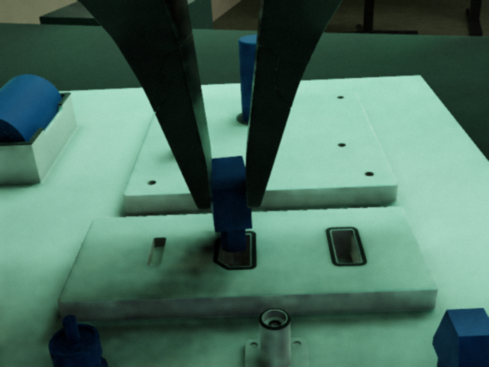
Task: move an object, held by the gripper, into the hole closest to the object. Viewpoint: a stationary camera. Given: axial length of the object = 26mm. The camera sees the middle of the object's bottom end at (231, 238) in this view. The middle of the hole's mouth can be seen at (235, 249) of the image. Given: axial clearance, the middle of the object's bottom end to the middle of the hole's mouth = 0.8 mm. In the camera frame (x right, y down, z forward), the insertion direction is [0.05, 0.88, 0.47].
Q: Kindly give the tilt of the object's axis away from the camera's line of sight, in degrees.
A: 55°
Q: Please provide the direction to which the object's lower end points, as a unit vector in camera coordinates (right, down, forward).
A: [0.04, 0.87, 0.50]
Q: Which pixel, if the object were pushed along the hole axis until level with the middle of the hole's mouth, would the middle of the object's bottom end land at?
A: (232, 239)
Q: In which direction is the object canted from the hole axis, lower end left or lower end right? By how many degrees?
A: 0°
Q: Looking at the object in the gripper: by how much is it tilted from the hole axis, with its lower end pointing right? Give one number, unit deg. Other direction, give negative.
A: 0
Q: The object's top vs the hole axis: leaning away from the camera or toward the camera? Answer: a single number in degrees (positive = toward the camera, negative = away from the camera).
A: 2
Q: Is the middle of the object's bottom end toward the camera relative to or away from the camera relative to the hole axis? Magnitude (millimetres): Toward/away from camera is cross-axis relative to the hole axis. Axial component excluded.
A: away, 6 mm
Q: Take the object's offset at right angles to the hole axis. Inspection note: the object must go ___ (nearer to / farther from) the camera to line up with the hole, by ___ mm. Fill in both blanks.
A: Nearer to, 6 mm
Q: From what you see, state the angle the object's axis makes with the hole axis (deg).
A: 2°
